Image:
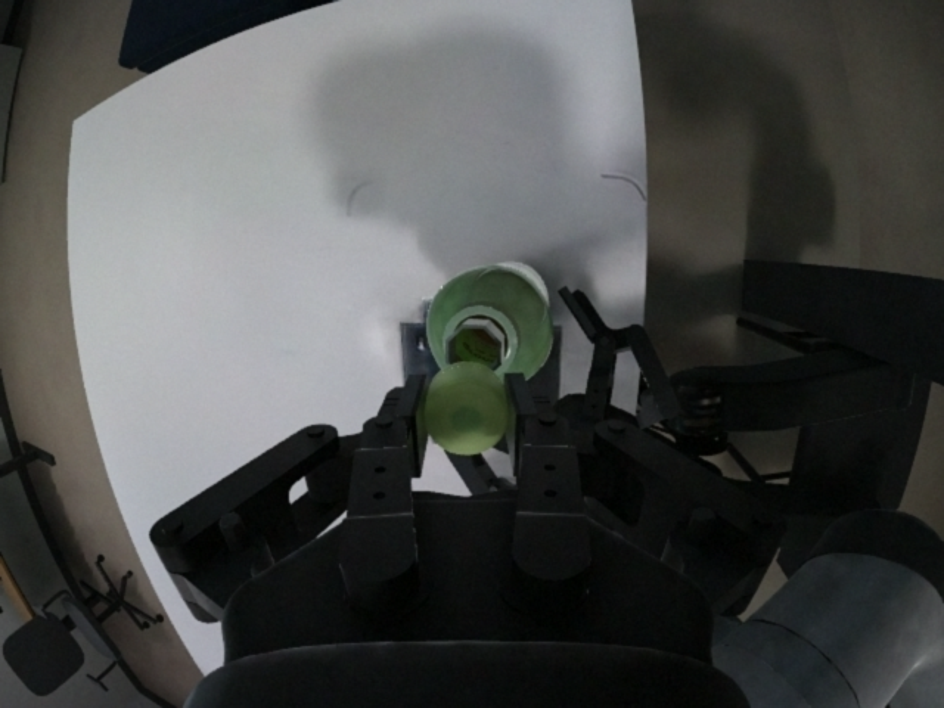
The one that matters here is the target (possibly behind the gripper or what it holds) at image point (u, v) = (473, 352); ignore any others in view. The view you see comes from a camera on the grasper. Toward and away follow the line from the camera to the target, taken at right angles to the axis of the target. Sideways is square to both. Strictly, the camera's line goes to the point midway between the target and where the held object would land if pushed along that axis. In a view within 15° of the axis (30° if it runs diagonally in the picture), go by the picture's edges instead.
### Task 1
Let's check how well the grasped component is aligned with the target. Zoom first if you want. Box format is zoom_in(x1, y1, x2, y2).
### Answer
zoom_in(330, 250, 540, 460)
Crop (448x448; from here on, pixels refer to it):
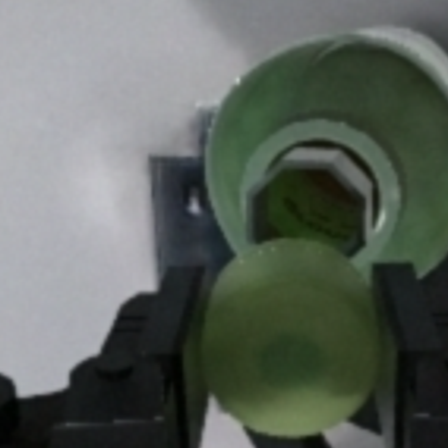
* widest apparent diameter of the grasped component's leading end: 167 px
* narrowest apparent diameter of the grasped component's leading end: 152 px
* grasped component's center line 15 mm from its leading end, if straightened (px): (274, 348)
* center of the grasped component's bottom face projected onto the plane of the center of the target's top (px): (304, 293)

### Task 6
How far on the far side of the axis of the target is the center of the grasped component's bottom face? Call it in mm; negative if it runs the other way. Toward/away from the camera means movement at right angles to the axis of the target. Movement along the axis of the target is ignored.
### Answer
12.5

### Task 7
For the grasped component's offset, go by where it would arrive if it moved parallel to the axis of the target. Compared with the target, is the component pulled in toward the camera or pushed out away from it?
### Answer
Pushed out
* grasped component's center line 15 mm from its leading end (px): (290, 354)
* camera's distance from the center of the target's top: 16.9 cm
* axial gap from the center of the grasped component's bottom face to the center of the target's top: 14.1 mm
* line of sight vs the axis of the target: 16°
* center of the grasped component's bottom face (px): (291, 317)
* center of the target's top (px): (305, 219)

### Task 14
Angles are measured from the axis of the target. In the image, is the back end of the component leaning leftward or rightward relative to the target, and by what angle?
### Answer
Rightward, 10°

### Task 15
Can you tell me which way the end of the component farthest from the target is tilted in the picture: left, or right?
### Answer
Right
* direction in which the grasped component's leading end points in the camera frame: [-0.01, -0.29, 0.96]
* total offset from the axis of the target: 14.3 mm
